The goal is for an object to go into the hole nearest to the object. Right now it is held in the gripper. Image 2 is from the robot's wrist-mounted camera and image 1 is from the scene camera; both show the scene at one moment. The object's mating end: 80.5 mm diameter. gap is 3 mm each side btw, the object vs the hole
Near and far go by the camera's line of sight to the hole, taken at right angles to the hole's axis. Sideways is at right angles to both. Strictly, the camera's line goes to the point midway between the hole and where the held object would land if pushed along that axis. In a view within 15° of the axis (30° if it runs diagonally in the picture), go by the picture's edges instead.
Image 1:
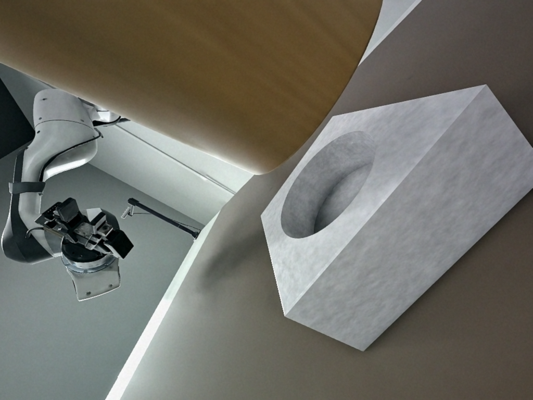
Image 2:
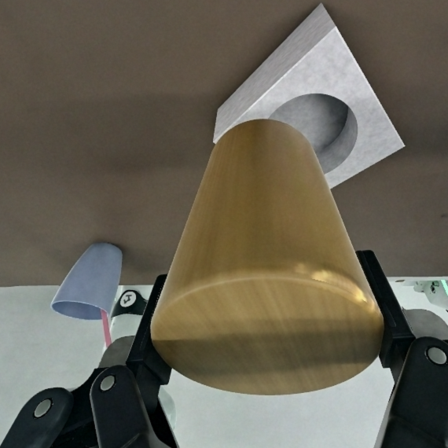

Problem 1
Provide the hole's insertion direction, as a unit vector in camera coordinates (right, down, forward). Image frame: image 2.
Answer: [-0.01, -0.79, 0.61]
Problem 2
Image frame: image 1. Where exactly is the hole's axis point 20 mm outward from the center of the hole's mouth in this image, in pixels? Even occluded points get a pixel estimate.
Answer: (296, 167)
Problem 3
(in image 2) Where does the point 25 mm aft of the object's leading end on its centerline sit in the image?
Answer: (263, 192)
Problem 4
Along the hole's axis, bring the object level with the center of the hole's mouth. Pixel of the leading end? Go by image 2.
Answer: (261, 133)
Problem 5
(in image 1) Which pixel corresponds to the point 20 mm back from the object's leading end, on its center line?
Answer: (251, 60)
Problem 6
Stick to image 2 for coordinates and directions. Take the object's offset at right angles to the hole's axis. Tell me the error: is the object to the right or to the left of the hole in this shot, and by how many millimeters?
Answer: To the left, 39.0 millimeters
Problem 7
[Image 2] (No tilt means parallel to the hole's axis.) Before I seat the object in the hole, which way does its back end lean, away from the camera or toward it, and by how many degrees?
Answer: Toward the camera, by 14 degrees.
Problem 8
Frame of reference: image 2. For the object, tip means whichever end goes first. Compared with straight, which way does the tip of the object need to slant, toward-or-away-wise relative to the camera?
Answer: Toward the camera
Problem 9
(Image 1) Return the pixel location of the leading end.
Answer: (291, 89)
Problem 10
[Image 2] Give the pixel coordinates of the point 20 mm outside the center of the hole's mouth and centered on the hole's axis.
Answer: (310, 156)
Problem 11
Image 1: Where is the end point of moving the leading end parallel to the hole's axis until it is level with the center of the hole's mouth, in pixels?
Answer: (373, 161)
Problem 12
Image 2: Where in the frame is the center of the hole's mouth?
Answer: (307, 142)
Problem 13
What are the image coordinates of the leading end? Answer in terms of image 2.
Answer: (262, 174)
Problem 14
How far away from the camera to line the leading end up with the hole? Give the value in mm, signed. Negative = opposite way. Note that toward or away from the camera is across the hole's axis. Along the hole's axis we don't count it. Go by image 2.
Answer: +18.1
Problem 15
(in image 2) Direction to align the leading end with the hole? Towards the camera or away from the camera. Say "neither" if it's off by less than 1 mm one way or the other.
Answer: away
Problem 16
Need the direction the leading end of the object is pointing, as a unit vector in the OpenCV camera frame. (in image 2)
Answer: [0.02, -0.63, 0.78]
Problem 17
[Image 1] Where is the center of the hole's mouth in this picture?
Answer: (318, 183)
